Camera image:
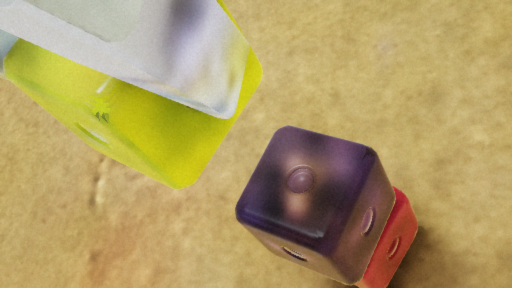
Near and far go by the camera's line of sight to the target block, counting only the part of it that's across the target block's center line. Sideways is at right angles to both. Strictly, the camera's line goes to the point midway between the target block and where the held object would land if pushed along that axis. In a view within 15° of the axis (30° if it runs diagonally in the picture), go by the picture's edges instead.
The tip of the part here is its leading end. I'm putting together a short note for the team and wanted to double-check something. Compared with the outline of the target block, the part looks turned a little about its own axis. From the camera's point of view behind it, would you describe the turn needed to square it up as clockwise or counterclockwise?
Counterclockwise

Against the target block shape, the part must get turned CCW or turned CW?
CCW

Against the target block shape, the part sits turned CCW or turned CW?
CW

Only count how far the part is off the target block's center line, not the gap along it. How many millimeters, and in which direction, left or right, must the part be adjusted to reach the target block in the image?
13.9 mm, right

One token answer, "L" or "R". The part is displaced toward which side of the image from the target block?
L

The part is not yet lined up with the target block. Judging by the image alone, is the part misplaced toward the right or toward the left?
Toward the left
